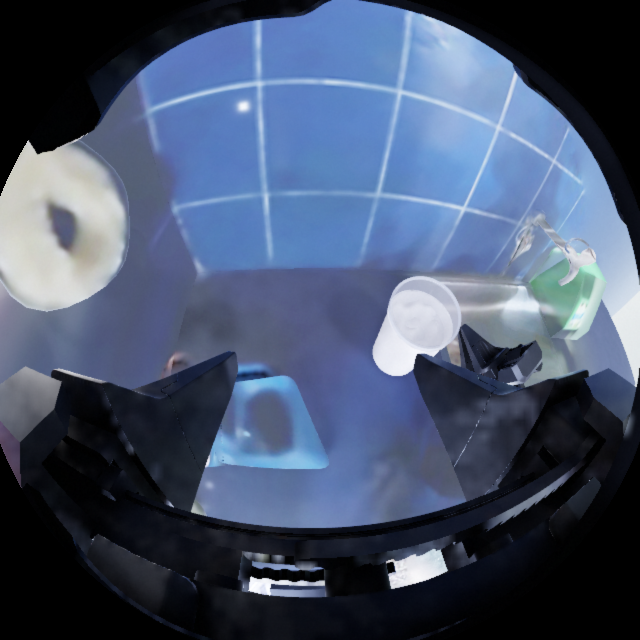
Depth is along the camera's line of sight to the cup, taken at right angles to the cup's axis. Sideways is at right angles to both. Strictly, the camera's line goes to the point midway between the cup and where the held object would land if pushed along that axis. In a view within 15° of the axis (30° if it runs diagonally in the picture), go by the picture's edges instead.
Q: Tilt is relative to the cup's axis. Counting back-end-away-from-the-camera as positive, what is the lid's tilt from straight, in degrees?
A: -13 degrees
